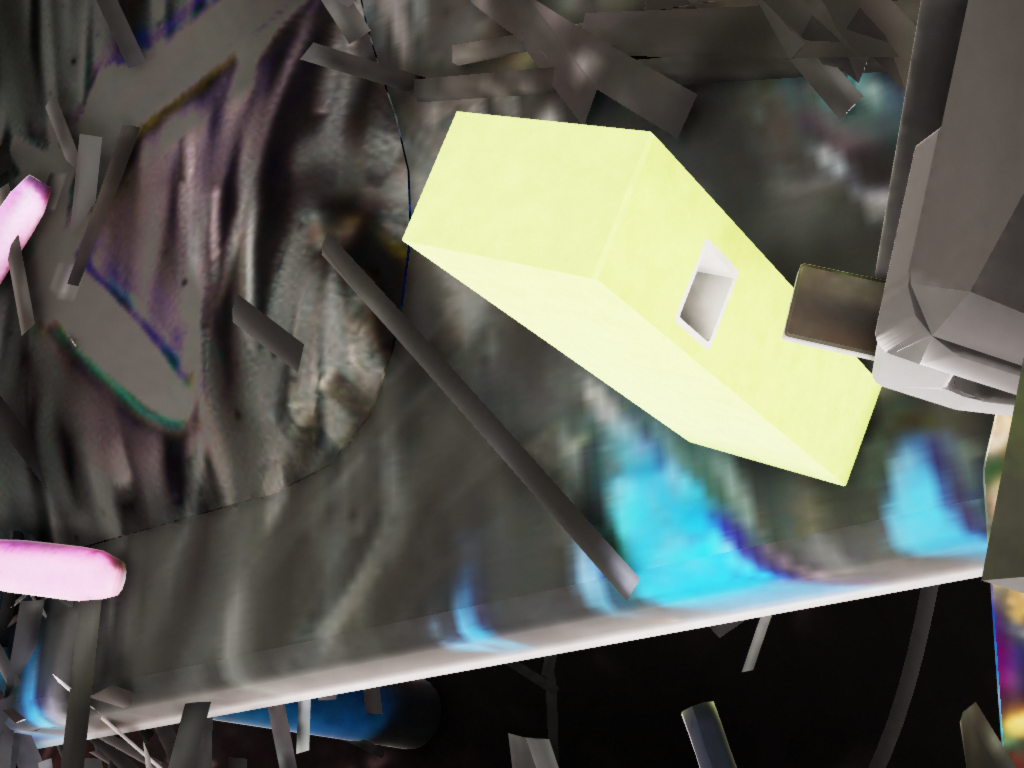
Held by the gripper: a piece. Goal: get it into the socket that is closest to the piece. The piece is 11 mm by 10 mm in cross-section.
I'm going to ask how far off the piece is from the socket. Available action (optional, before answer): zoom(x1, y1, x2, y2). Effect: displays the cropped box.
zoom(620, 110, 910, 400)
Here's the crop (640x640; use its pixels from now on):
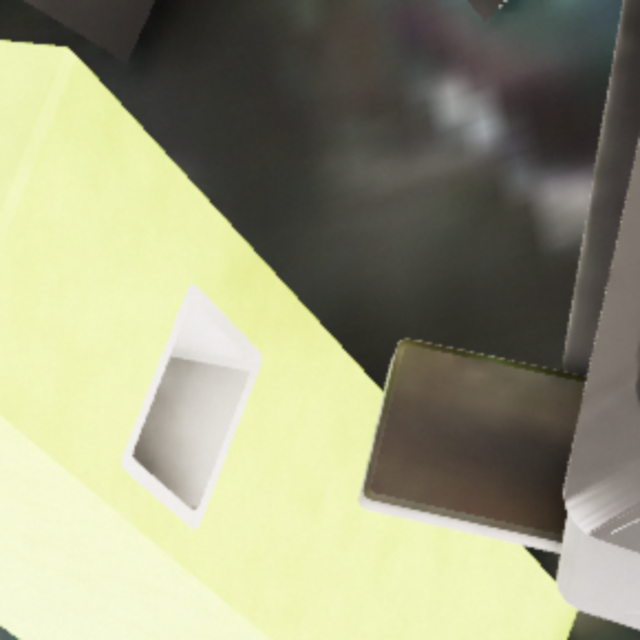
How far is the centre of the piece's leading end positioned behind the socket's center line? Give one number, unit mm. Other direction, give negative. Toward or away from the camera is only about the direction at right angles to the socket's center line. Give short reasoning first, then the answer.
Leading end at [376, 424], socket at [193, 409]
Gap along the axis ≈ 16.2 mm
Pushed straight in, it lands at [173, 384]
Its miss has a component of 24.6 px toward the viewer
Scale that way ≈ 7.13 px/mm
Offset = 24.6 / 7.13 = 3.5 mm
Answer: -3.5
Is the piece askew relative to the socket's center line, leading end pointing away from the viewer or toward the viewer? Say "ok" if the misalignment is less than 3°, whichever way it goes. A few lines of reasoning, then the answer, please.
If it were straight, the piece would be seen about 63° from end-on
It's seen about 91° from end-on
Its rear end leans 91 - 63 = 28° away from the viewer, so its leading end points toward the viewer
Answer: toward
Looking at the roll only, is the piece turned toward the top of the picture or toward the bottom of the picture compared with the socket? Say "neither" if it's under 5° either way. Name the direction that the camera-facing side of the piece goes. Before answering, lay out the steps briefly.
Across its leading end, its midline runs from [357, 502] to [396, 345]
Matched to the socket, that would run from [358, 500] to [394, 348]
So it's rolled about 12° toward the bottom of the picture
Answer: down
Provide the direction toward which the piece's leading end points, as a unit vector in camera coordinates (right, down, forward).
[-0.95, -0.23, 0.19]
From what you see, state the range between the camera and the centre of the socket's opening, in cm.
19.9 cm
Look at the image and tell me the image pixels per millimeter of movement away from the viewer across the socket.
7.0
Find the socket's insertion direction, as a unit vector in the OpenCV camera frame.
[-0.76, -0.21, 0.62]
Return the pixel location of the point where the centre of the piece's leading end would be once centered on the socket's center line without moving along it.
[394, 449]
